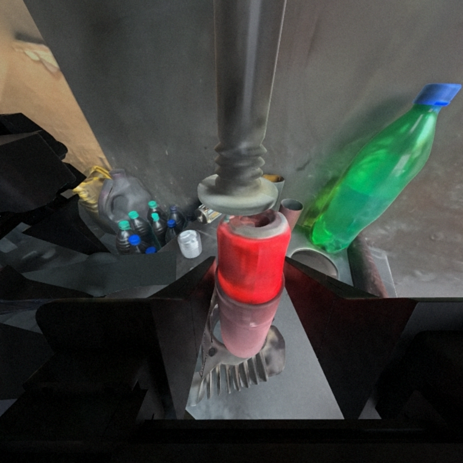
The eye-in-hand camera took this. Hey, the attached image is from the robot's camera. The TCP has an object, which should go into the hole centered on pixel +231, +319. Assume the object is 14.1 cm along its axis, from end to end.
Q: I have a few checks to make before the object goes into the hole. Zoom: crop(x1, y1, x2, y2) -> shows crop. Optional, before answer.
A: crop(130, 180, 360, 410)
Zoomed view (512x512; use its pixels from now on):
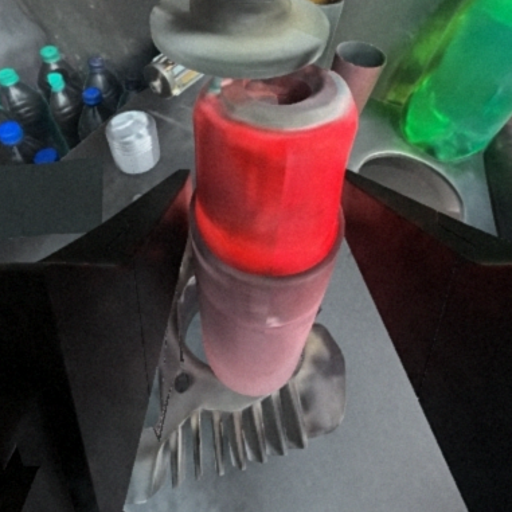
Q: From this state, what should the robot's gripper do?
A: Tilt the object's upper end 2 degrees to the right and 8 degrees toward the bottom of the picture, pivoting on its bottom. Move the object 1.2 cm to the left and 1.1 cm toward the top of the picture. Then guide it straight in.
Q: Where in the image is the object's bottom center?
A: (251, 334)
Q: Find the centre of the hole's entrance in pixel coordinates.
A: (225, 310)
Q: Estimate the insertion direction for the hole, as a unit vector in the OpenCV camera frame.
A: [-0.04, 0.72, 0.69]
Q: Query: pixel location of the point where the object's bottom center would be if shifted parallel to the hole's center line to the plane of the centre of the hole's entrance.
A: (250, 336)
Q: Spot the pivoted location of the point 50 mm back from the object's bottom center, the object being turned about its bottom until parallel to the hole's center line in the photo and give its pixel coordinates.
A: (264, 301)
